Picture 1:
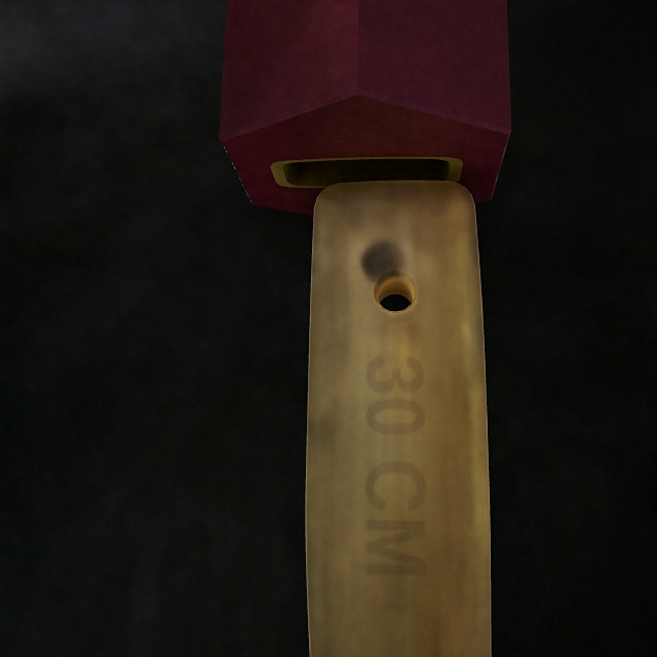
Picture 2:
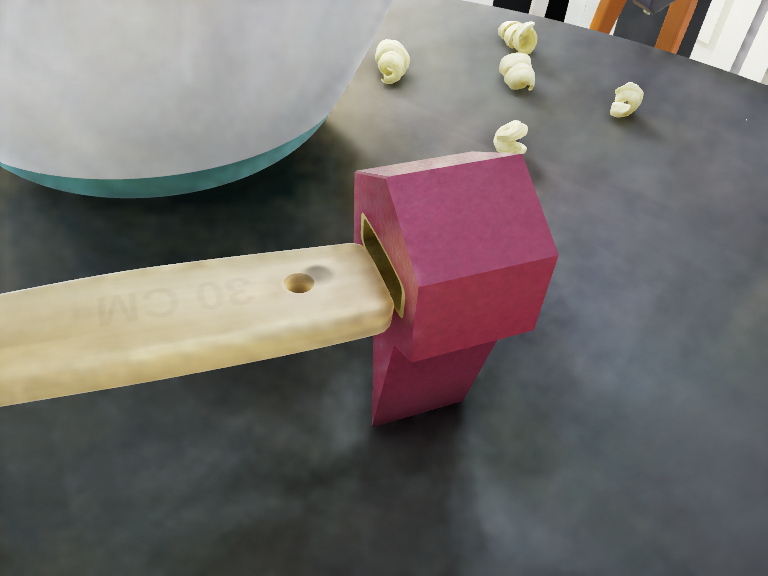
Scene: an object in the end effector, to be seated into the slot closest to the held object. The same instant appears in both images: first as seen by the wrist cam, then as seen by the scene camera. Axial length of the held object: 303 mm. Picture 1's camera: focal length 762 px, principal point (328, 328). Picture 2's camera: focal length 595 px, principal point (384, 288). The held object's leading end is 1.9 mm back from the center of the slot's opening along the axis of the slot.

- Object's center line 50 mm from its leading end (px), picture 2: (152, 320)
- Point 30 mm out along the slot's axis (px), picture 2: (254, 290)
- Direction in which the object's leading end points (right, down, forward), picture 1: [0.02, -0.95, 0.32]

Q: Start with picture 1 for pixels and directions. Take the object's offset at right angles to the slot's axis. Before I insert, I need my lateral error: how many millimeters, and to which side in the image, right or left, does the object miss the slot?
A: 4.3 mm, right

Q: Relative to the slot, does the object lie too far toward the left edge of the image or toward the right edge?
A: It lies too far toward the right edge.
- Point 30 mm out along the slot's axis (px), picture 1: (364, 357)
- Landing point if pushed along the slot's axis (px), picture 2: (386, 282)
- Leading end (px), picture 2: (379, 284)

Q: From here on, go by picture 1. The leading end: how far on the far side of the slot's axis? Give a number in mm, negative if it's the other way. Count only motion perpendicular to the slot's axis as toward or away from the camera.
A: 2.2

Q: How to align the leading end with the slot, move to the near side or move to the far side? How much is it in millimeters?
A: Near side, 2.2 mm
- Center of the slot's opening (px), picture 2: (381, 263)
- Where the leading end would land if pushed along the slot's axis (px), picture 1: (392, 179)
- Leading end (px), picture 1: (392, 189)
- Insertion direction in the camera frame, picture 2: [0.94, -0.21, 0.27]

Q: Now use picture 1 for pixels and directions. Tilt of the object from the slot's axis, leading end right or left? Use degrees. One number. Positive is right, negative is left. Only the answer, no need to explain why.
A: 0
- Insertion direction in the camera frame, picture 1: [0.02, -0.97, 0.23]
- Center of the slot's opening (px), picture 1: (366, 173)

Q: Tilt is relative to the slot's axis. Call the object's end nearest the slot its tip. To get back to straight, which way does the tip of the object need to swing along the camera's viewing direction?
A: Toward the camera

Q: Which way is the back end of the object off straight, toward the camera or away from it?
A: Toward the camera, by 5°.
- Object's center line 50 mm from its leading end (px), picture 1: (394, 506)
